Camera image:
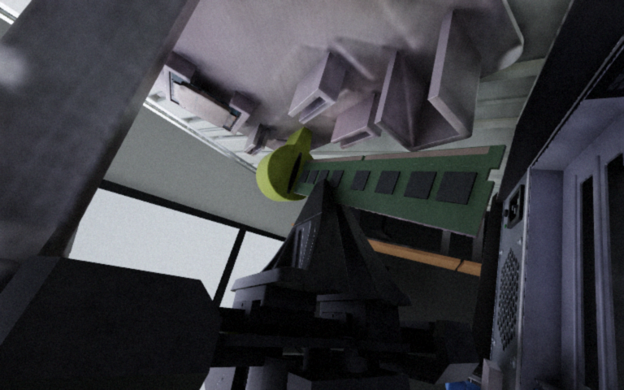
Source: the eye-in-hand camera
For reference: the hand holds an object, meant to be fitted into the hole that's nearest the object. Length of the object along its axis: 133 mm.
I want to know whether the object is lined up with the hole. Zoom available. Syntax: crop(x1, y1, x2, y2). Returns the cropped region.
crop(280, 60, 430, 210)
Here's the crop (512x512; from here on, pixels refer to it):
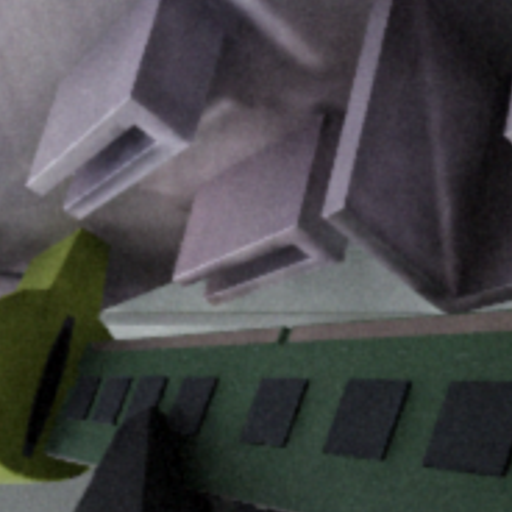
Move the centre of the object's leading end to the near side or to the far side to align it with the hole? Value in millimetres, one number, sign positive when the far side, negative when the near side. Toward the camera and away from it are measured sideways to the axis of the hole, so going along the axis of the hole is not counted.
-1
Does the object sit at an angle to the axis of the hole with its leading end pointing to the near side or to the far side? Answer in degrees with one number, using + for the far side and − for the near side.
6
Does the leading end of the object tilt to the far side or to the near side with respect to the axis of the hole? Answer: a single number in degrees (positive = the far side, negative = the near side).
6
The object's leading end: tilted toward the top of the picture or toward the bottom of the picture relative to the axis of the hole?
Up
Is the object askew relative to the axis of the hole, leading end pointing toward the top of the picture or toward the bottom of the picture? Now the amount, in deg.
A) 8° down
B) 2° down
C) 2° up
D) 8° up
D
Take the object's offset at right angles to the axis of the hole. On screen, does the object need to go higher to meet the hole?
Yes
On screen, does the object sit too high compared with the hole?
No
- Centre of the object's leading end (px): (67, 398)
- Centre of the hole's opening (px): (48, 384)
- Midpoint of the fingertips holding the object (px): (159, 422)
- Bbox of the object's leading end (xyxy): [42, 342, 91, 455]
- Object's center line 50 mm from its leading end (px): (182, 407)
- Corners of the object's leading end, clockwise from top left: (86, 342), (91, 344), (48, 455), (42, 453)
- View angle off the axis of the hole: 29°
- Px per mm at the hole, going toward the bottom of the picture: 4.0
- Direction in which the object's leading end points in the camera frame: [-0.48, -0.11, 0.87]
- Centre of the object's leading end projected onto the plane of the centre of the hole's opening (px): (58, 400)
